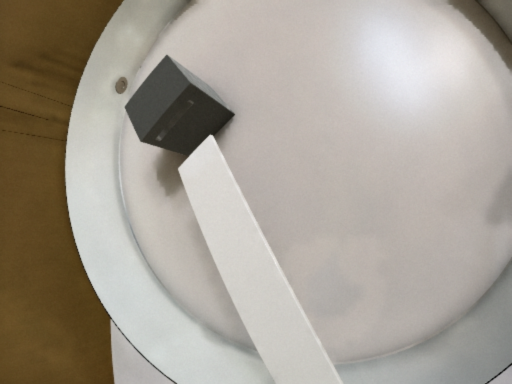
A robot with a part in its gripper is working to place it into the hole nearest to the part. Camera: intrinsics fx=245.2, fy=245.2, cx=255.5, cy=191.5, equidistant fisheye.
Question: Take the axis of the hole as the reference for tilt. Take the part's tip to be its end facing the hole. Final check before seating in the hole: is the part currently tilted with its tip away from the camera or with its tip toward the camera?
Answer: It is tilted with its tip 5° away from the camera.
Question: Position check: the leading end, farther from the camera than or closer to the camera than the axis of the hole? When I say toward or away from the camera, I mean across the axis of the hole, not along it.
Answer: closer
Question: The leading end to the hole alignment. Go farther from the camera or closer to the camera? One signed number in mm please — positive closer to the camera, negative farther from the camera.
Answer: -3
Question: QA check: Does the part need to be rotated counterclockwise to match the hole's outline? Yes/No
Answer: No
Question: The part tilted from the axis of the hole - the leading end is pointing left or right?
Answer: right
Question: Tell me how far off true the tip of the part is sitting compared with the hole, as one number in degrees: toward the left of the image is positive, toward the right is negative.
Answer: -8°
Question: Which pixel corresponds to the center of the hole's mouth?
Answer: [173, 121]
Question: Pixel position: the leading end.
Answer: [194, 152]
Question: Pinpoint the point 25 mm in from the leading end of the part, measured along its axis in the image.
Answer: [205, 178]
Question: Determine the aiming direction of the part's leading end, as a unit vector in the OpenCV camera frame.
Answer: [-0.44, -0.80, 0.41]
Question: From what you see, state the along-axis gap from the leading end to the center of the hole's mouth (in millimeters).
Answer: 39
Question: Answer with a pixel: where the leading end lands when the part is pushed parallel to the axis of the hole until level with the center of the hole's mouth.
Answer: [172, 119]
